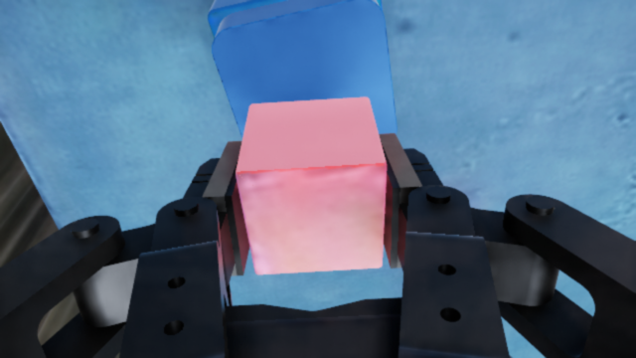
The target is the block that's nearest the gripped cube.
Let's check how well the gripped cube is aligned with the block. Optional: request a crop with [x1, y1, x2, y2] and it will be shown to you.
[170, 0, 520, 350]
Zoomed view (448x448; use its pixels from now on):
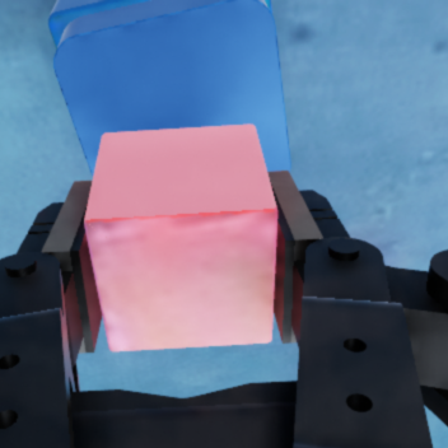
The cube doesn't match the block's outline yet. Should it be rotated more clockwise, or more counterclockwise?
It should be rotated more counterclockwise.
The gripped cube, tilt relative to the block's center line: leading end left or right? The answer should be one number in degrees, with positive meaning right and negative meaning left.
1
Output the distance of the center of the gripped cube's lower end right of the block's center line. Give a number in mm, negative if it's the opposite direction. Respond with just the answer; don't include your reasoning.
-1
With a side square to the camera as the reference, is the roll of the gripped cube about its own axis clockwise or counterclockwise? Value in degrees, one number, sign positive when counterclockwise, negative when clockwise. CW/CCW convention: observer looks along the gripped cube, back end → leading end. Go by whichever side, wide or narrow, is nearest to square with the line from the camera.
2
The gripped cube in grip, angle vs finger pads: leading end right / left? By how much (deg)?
0°
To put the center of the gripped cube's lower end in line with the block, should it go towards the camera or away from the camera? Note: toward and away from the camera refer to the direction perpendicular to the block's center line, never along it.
Towards
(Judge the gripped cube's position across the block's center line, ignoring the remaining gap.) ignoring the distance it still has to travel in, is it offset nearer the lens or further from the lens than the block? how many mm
further from the lens, 3 mm
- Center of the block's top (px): (180, 121)
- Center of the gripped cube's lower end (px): (182, 192)
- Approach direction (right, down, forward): [-0.05, -0.59, 0.80]
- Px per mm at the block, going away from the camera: 3.2
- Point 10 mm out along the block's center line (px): (182, 137)
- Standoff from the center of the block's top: 32 mm
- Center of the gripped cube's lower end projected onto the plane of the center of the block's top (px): (178, 132)
